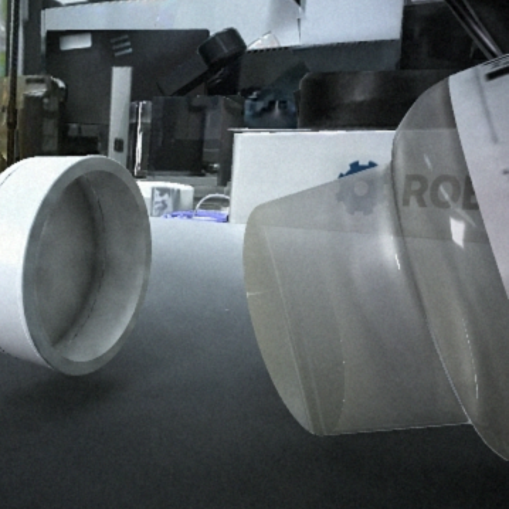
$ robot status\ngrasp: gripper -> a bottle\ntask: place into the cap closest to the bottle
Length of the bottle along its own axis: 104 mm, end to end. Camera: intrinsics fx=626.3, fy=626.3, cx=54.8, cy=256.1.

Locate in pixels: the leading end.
(297, 314)

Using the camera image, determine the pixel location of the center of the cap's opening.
(95, 266)

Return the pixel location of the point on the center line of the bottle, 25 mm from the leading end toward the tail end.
(494, 273)

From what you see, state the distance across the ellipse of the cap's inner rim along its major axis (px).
193 px

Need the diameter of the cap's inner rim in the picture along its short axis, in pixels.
110 px

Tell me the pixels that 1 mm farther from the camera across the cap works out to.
3.1

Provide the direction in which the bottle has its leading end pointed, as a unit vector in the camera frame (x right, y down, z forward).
[-0.74, 0.26, 0.61]

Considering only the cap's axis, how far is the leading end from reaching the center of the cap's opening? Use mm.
35.9 mm

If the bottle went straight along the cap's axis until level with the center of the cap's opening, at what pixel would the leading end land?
(100, 283)

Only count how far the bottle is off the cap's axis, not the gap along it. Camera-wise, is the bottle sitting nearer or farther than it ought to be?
farther

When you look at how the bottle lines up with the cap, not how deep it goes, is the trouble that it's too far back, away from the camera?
Yes

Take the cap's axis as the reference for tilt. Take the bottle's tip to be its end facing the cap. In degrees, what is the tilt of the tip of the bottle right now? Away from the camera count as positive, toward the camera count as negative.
+3.4°

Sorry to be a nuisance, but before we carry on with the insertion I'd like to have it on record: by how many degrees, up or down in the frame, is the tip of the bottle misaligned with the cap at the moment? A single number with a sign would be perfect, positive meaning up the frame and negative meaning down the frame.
-20.9°

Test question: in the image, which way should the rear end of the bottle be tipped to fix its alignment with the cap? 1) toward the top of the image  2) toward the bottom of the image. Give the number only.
2
